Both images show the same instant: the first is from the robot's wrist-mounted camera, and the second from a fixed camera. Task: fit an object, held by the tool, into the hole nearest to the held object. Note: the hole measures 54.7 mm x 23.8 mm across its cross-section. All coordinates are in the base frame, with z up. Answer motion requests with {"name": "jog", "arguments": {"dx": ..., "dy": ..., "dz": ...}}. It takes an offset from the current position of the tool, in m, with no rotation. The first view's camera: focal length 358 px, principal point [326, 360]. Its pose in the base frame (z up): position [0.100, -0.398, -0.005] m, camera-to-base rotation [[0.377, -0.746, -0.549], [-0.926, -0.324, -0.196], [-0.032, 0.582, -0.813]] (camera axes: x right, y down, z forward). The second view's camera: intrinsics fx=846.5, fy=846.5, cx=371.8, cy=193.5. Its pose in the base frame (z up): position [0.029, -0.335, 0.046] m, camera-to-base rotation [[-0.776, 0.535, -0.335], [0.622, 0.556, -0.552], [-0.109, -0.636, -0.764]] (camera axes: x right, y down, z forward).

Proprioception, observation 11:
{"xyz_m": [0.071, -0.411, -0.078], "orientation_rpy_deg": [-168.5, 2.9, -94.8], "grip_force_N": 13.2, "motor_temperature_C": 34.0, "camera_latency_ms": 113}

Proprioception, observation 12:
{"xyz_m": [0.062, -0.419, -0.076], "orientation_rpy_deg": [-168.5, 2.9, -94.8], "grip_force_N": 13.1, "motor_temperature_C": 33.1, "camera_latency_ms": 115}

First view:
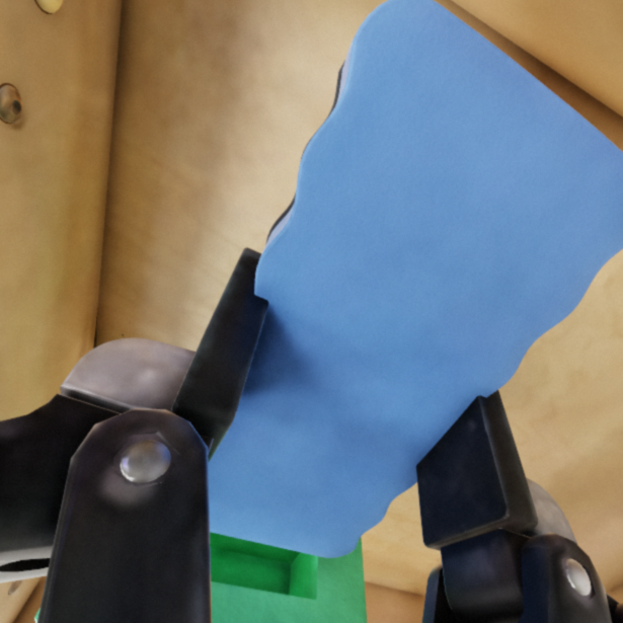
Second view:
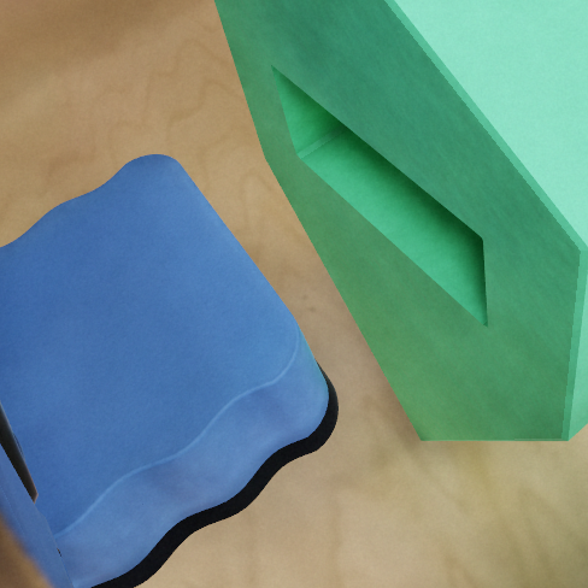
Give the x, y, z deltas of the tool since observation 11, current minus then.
[-0.009, -0.008, 0.002]
